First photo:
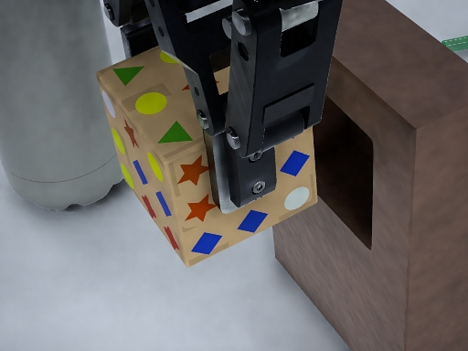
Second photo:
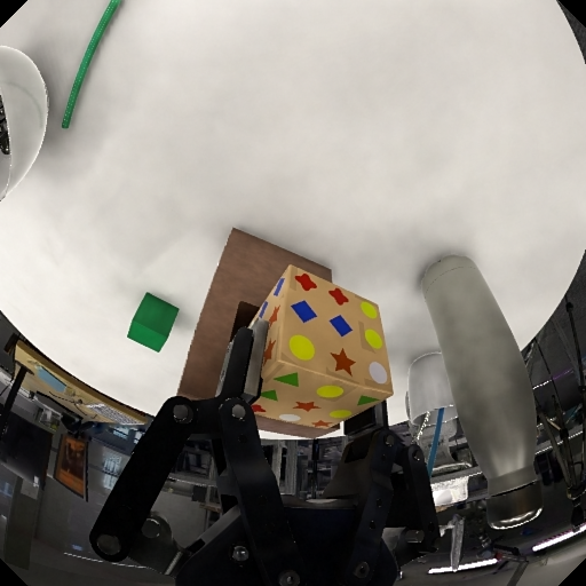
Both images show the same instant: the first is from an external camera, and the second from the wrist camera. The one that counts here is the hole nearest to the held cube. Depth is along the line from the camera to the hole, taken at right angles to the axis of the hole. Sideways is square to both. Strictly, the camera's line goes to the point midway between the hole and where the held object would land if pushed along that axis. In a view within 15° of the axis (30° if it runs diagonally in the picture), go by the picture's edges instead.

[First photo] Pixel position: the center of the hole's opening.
[328, 154]

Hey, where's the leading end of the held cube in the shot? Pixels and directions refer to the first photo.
[276, 108]

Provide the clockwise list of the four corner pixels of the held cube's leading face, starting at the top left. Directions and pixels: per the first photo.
[231, 12], [312, 92], [320, 203], [246, 121]

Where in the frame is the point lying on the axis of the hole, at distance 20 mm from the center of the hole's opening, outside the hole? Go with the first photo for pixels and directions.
[283, 174]

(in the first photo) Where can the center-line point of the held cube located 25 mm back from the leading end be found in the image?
[215, 136]

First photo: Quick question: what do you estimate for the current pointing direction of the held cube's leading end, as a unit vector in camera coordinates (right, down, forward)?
[0.87, -0.42, 0.27]

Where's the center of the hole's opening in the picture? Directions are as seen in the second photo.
[272, 346]

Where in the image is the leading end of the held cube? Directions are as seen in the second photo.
[284, 378]

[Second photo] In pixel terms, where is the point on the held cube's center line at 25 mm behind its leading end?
[306, 358]

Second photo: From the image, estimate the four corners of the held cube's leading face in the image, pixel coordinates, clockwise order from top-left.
[247, 326], [324, 353], [324, 430], [231, 409]

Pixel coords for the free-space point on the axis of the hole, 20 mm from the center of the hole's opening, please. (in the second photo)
[285, 332]

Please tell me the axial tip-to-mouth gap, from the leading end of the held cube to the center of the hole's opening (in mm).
20

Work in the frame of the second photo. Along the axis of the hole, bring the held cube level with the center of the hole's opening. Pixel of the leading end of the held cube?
[270, 389]

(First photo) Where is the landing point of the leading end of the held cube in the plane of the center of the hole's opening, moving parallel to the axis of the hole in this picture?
[323, 88]

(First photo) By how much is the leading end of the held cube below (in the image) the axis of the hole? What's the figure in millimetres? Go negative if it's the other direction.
-23

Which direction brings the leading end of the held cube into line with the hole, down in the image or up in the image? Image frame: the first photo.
Down

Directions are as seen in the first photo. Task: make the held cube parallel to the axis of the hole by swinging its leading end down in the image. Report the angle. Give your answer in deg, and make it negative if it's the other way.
1

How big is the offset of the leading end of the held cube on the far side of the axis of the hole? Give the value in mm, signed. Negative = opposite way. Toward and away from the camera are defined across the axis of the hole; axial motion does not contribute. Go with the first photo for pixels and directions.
-21
